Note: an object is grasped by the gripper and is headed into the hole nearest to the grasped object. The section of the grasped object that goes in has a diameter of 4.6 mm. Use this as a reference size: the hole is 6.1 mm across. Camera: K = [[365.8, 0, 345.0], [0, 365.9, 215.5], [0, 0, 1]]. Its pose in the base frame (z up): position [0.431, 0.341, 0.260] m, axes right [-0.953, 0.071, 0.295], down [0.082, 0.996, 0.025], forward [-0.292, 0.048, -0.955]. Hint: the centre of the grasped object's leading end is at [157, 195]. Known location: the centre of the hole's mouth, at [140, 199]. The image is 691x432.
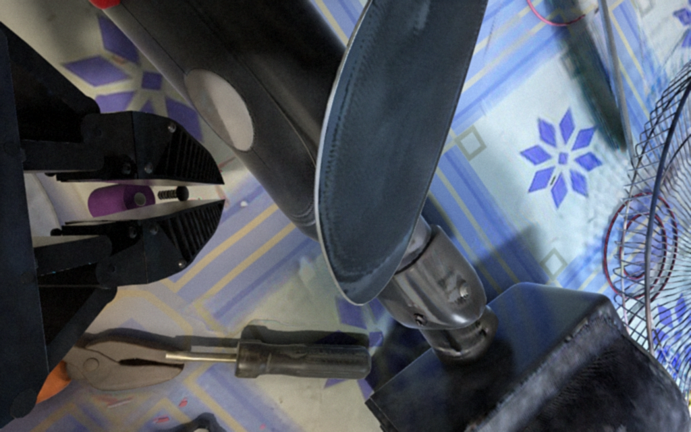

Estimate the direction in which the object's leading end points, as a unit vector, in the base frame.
[0.88, 0.01, -0.48]
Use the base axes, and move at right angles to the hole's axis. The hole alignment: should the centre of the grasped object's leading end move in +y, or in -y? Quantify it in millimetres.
+y, 0.6 mm
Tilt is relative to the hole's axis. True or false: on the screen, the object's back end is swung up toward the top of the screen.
False
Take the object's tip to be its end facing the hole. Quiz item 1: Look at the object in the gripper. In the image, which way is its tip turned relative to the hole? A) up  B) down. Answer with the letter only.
A
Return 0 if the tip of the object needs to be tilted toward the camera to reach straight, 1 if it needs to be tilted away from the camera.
1
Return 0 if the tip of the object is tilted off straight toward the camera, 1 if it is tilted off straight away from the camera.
0
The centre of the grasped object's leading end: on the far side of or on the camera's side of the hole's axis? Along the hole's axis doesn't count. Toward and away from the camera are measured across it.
Far side
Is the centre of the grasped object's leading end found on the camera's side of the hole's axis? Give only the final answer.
No
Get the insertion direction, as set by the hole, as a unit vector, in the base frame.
[0.81, 0.07, -0.58]
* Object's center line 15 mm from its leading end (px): [184, 193]
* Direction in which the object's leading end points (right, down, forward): [-0.98, 0.07, 0.20]
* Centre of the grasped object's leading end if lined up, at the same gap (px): [152, 196]
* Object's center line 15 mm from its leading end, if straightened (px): [181, 191]
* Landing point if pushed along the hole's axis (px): [144, 197]
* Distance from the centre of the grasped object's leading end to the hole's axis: 3.0 mm
